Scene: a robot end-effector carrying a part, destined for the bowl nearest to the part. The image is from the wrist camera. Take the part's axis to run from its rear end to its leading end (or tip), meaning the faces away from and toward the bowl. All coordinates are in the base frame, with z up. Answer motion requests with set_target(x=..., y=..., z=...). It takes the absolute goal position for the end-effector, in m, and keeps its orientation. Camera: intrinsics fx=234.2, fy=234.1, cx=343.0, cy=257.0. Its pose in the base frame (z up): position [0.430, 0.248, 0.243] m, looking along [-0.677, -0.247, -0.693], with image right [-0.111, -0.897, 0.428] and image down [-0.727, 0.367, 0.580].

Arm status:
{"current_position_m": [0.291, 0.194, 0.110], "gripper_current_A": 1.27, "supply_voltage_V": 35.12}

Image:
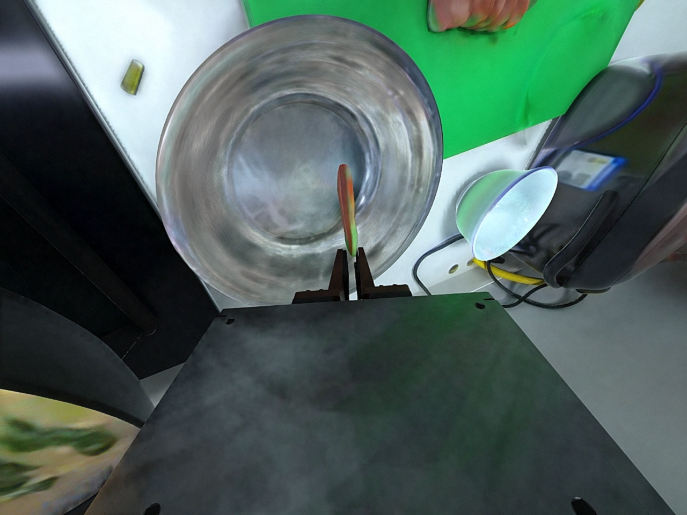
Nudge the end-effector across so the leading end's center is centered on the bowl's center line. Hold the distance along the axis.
set_target(x=0.289, y=0.203, z=0.110)
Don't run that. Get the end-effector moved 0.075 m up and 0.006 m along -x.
set_target(x=0.285, y=0.194, z=0.185)
